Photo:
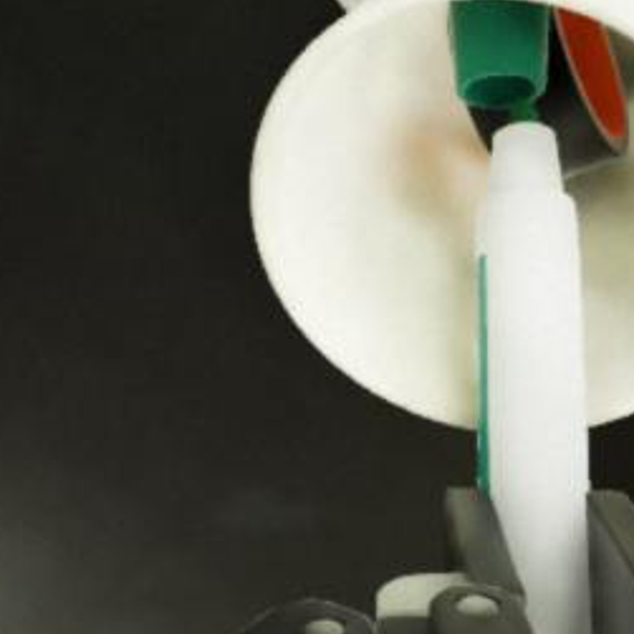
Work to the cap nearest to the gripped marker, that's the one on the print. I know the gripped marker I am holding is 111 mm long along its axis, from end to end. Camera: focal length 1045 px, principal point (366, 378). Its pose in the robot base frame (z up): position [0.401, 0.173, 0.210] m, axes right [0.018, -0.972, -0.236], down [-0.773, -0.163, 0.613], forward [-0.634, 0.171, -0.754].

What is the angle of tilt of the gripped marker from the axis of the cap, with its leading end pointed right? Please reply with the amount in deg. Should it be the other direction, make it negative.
-1

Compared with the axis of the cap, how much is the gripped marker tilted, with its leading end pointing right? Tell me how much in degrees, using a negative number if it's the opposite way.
-1

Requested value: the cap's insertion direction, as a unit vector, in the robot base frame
[0.66, 0.16, -0.73]

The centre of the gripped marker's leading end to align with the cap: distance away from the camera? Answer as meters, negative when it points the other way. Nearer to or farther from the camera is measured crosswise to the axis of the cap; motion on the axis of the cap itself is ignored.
0.0029

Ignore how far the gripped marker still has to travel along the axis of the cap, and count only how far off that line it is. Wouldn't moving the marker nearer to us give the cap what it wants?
No

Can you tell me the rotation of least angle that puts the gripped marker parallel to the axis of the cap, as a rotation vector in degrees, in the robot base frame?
[0, -6, -2]

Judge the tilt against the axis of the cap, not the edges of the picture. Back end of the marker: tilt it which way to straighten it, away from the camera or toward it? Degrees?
Away from the camera, 6°

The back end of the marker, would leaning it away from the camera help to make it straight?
Yes

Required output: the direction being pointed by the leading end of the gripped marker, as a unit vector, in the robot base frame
[0.57, 0.19, -0.80]

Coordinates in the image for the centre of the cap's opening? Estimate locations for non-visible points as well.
(500, 90)

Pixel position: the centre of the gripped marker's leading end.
(523, 101)

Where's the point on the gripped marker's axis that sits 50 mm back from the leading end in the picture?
(530, 365)

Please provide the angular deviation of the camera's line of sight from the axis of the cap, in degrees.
65°

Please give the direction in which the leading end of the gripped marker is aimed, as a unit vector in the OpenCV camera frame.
[0.02, -0.96, 0.27]

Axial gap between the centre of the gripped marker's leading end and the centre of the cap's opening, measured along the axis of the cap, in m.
0.0036 m

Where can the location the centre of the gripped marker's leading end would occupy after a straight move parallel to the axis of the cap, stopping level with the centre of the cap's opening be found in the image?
(523, 83)

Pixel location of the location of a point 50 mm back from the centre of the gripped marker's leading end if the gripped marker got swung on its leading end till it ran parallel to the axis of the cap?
(522, 372)

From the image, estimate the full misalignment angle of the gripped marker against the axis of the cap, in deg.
7°
